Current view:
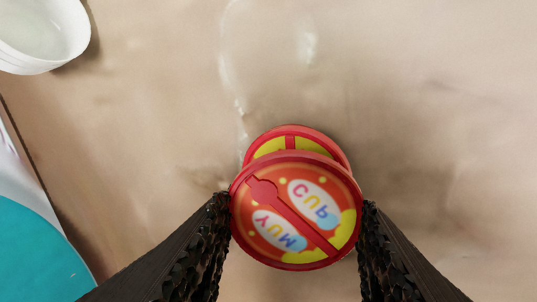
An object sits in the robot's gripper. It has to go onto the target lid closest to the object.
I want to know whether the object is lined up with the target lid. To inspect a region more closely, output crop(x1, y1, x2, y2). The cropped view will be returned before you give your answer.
crop(170, 42, 430, 302)
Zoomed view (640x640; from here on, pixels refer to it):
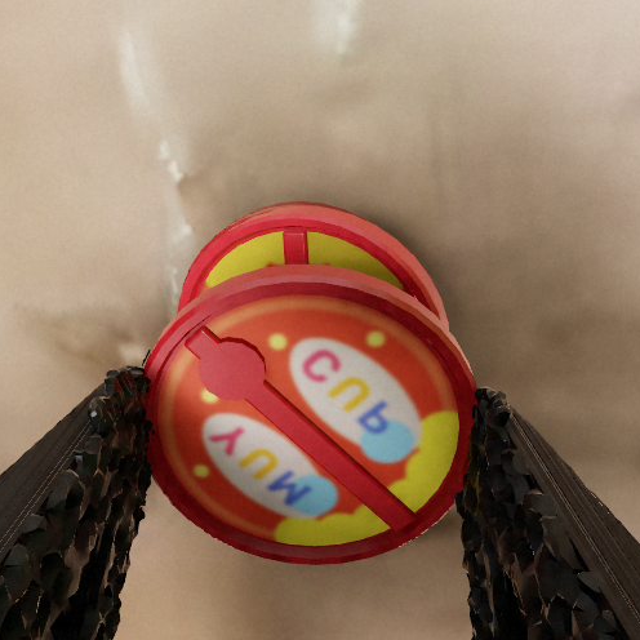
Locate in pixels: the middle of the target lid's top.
(301, 351)
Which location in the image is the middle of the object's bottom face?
(305, 418)
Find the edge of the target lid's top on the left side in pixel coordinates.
(173, 331)
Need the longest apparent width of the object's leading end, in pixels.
337 px
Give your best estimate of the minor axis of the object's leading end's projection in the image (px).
281 px
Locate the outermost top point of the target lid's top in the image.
(305, 213)
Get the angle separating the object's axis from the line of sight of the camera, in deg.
35 degrees
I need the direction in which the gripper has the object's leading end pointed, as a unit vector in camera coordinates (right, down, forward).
[0.11, -0.39, 0.92]
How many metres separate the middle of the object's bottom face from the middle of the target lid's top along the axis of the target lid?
0.0201 m
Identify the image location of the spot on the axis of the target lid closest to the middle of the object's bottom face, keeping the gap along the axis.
(264, 404)
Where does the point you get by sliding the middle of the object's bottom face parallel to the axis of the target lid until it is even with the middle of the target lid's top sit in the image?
(336, 362)
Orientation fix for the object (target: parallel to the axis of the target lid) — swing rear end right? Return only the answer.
no
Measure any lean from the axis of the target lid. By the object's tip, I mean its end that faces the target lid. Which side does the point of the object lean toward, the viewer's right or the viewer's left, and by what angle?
The viewer's left, 14°
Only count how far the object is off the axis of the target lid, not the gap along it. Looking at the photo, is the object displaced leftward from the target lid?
No
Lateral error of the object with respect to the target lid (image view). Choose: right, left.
Right
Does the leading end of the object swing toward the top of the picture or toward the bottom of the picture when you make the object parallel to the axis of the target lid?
down
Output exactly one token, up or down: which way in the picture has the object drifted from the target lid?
down
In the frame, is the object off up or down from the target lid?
down
